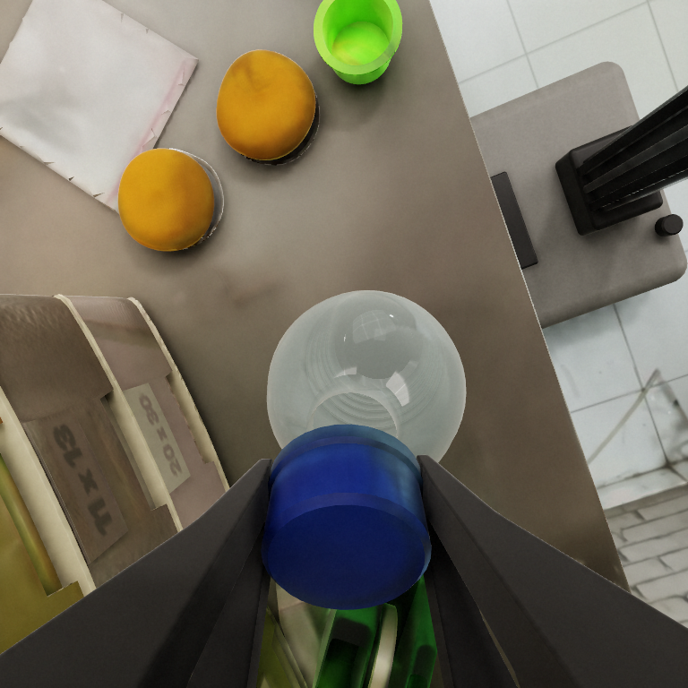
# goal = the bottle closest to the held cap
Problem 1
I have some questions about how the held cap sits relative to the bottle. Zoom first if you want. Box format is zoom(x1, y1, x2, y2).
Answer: zoom(170, 320, 480, 630)
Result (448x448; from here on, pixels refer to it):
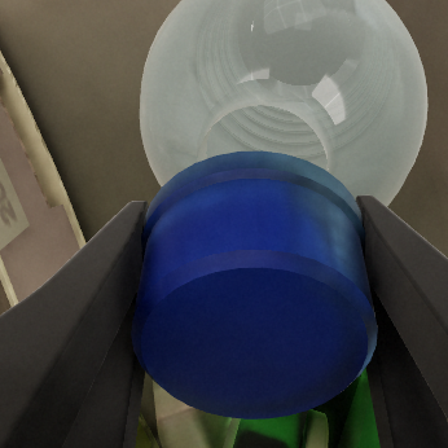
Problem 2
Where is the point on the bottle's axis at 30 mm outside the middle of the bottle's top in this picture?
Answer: [245, 227]
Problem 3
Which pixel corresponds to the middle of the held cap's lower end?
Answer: [253, 239]
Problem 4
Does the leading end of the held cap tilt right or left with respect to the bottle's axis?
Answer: left
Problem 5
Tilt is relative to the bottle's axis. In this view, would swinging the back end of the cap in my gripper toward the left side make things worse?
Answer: No
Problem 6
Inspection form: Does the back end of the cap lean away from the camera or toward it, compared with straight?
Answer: The back end leans 21° away from the camera.
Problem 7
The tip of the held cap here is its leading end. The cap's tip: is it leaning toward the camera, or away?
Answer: toward
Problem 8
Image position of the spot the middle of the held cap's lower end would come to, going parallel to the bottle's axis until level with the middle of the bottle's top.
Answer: [265, 190]
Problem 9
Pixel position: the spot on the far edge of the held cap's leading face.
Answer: [226, 313]
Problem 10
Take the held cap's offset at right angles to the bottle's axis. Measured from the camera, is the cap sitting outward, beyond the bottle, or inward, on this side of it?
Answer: Outward
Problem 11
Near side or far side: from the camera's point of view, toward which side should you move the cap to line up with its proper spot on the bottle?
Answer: Near side
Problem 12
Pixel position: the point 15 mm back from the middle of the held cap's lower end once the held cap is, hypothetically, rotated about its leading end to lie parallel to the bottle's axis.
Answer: [243, 281]
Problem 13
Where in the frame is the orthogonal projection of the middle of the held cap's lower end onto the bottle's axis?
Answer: [249, 215]
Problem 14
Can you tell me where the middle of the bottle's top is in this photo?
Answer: [261, 170]
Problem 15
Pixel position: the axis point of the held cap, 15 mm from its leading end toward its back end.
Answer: [254, 318]
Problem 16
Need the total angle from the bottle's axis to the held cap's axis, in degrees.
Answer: 24
